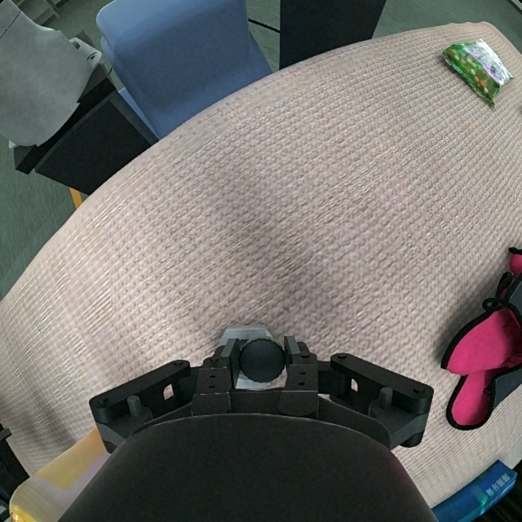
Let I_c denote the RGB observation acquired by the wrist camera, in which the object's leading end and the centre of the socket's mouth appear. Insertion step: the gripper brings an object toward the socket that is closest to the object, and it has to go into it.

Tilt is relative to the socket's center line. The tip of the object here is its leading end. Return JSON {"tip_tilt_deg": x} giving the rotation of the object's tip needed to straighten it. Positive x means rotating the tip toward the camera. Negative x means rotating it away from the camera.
{"tip_tilt_deg": 7}
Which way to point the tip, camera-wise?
Toward the camera.
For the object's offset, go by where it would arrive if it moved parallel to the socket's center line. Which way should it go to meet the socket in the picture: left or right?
Left
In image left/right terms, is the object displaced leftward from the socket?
No
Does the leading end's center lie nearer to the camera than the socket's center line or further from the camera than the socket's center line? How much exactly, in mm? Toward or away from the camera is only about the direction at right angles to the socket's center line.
Nearer, 11.3 mm
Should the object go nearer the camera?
No
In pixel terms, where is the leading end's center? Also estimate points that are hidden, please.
[262, 356]
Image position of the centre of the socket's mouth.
[246, 360]
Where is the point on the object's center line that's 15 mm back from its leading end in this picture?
[262, 361]
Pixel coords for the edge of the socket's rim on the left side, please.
[224, 355]
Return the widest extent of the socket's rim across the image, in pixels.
44 px
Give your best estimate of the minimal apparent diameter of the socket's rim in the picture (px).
40 px
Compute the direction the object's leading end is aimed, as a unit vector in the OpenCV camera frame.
[0.03, 0.17, 0.99]
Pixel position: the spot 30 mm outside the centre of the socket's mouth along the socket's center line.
[242, 374]
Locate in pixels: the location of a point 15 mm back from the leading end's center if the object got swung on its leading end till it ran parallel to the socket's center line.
[261, 364]
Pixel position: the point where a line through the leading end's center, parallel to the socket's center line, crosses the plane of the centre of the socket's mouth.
[263, 349]
